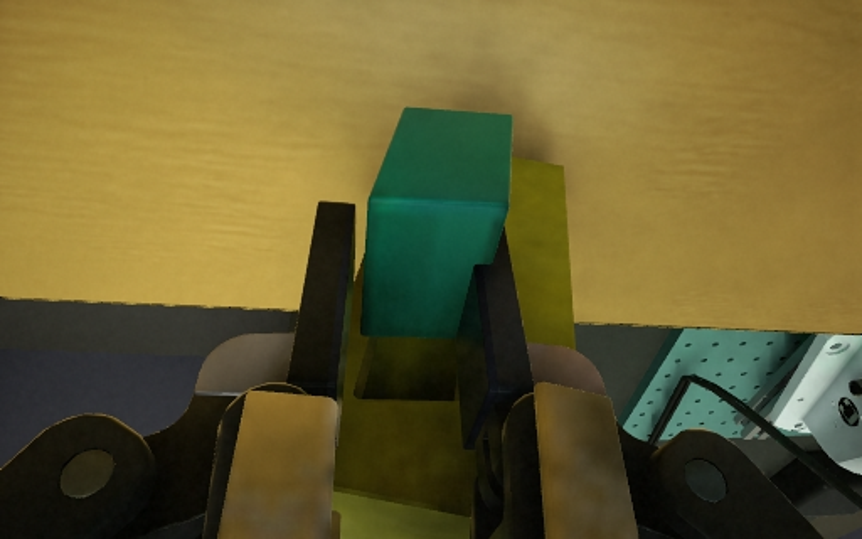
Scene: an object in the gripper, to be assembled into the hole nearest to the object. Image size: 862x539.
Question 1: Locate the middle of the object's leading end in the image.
(426, 285)

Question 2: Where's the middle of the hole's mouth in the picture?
(418, 339)

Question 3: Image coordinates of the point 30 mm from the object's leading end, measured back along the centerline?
(442, 167)

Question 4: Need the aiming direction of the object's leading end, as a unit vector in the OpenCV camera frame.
[-0.10, 0.72, 0.69]

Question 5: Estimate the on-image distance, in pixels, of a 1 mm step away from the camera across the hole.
3.4

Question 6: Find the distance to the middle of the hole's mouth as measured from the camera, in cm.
12.4 cm

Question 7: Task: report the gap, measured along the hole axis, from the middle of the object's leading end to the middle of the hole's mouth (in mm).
16.6 mm

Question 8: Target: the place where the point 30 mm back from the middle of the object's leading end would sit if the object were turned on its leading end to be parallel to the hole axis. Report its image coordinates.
(443, 172)

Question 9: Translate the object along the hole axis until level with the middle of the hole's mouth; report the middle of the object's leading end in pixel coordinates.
(419, 330)

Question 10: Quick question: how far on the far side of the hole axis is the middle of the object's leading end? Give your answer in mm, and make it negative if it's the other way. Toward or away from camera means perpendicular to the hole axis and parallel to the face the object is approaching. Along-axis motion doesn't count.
2.6

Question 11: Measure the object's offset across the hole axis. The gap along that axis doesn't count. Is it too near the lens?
No

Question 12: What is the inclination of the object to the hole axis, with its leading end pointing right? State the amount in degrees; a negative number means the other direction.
0.8

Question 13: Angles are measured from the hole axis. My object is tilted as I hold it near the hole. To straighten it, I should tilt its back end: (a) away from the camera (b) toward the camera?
b

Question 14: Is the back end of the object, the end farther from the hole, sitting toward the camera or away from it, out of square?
Away from it

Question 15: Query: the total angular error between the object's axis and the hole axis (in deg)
2.9°
